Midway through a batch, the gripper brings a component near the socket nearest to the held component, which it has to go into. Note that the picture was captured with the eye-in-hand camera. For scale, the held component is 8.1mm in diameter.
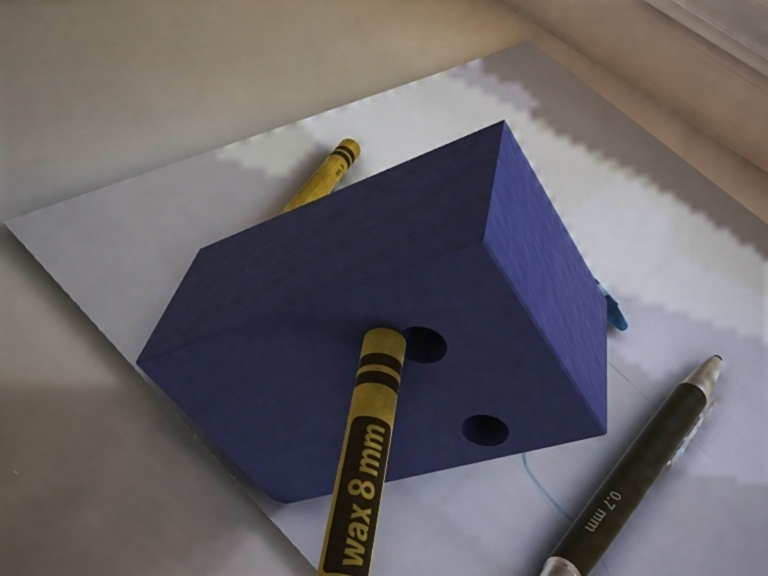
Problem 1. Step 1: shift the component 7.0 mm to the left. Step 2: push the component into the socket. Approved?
Not yet. That move goes the wrong way. Tilt the component's back end 4° to the left and 7° toward the viewer, pivoting on its leading end. Shift the component 7.0 mm to the right. Then slide it straight in.
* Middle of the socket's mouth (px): (421, 345)
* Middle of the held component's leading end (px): (385, 339)
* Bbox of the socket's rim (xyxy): [396, 326, 447, 363]
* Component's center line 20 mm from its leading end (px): (369, 429)
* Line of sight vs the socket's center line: 46°
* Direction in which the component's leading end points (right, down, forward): [0.14, -0.75, 0.64]
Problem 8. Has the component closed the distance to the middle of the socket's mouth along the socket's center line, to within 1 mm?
Yes
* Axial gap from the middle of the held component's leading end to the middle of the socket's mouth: 0.7 mm
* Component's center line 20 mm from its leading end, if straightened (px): (363, 419)
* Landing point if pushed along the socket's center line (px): (386, 337)
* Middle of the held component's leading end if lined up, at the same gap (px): (420, 348)
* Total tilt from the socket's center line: 8°
